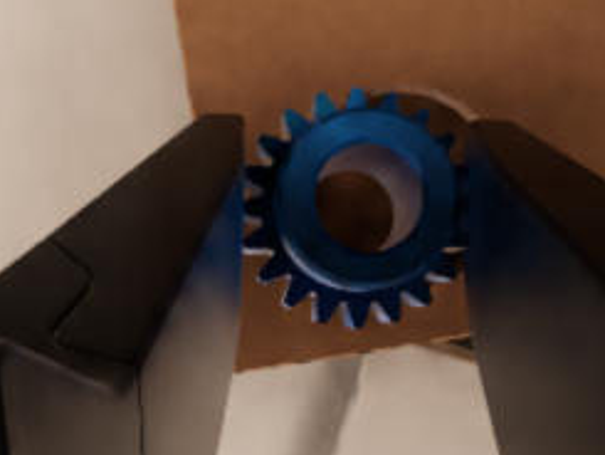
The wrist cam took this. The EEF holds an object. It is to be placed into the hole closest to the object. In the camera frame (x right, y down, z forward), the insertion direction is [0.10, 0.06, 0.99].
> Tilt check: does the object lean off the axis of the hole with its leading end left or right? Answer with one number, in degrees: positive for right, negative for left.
-5.5
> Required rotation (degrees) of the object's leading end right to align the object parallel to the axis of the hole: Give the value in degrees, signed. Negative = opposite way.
5.5
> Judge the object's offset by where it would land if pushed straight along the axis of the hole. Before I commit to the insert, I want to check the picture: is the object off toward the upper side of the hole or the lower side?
It's off toward the lower side in the picture.
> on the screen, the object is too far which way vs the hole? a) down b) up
a
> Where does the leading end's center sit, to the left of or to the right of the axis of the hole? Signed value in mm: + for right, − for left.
-6.1
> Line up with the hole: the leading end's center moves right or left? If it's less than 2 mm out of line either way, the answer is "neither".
right
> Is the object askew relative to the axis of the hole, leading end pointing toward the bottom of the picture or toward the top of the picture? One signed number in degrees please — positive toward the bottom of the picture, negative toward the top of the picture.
5.9
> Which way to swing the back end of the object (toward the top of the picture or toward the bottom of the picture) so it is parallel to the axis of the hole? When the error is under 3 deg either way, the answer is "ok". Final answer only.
down
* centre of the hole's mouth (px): [403, 187]
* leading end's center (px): [348, 215]
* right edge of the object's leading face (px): [458, 215]
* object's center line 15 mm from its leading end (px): [362, 202]
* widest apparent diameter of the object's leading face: 221 px
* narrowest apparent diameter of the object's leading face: 217 px
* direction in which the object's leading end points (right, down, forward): [0.00, 0.16, 0.99]
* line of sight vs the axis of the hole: 1.7 deg
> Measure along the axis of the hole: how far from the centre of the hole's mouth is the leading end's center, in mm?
Hard to tell when looking along the axis: probably 21 to 36 mm. A look from the side would settle it.
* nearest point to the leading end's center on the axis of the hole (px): [410, 188]
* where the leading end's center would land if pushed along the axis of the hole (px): [352, 209]
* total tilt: 8.1 deg
